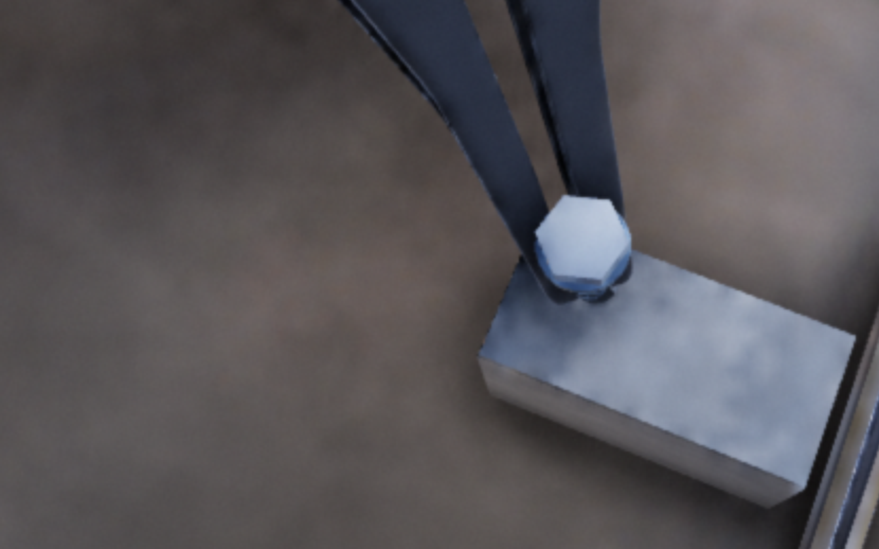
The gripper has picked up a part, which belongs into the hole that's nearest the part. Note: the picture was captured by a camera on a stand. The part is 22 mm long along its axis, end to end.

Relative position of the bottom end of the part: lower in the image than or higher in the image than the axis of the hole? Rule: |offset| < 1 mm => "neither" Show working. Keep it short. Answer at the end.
Lower end at (587, 279), hole at (595, 281)
Gap along the axis ≈ 11.1 mm
Pushed straight in, it lands at (586, 297)
Its miss has a component of 16.8 px toward the bottom of the picture
Scale that way ≈ 6.78 px/mm
Offset = 16.8 / 6.78 = 2.5 mm
Final answer: Lower

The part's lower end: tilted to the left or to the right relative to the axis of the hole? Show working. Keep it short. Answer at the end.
Lower end at (587, 279)
20 mm back along its center line: (582, 240)
If it were straight, that would be at (590, 241)
The difference has a component of 7.4 px to the left
At about 8.16 px/mm, that's 7.4 / 8.16 = 0.9 mm
Its upper end leans asin(0.9 / 20) = 3° that way, so its lower end points to the right
Final answer: Right

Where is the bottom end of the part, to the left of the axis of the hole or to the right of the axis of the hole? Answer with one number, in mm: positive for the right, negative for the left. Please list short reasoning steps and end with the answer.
Lower end at (587, 279), hole at (595, 281)
Gap along the axis ≈ 11.1 mm
Pushed straight in, it lands at (586, 297)
Its miss has a component of 8.4 px to the left
Scale that way ≈ 6.93 px/mm
Offset = 8.4 / 6.93 = 1.2 mm
Final answer: -1.2
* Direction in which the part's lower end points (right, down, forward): [0.05, 0.33, 0.94]
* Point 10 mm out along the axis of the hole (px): (596, 264)
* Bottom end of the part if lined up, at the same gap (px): (596, 262)
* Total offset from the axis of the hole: 2.8 mm
